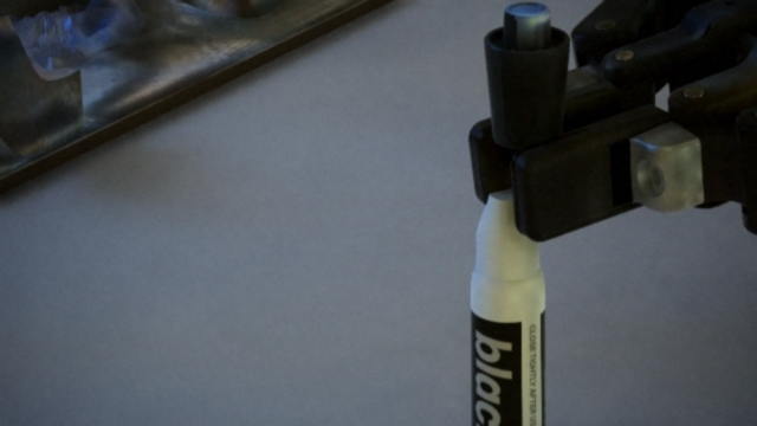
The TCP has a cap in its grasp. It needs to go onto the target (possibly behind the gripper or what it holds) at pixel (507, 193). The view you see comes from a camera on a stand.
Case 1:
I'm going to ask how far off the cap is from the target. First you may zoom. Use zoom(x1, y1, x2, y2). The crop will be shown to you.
zoom(340, 0, 620, 280)
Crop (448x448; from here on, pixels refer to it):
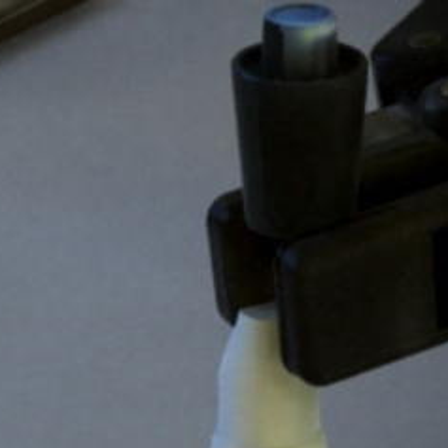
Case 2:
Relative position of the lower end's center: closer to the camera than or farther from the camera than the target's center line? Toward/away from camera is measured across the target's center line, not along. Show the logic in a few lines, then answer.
Lower end at (300, 220), target at (268, 309)
Gap along the axis ≈ 15.0 mm
Pushed straight on, it lands at (300, 318)
Its miss has a component of 9.7 px closer to the camera
Scale that way ≈ 2.81 px/mm
Offset = 9.7 / 2.81 = 3.5 mm
Answer: Closer
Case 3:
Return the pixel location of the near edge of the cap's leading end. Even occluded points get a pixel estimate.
(300, 241)
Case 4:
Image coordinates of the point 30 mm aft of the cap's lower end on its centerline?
(299, 17)
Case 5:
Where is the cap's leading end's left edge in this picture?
(244, 220)
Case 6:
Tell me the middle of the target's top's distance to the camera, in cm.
57.7 cm
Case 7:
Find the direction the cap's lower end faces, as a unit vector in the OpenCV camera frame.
[0.03, 0.92, 0.40]
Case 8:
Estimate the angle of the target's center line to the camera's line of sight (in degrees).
67 degrees
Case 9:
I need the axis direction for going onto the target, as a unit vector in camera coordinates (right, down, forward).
[0.03, 0.91, 0.40]
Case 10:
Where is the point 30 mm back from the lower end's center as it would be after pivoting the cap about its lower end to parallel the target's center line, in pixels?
(299, 17)
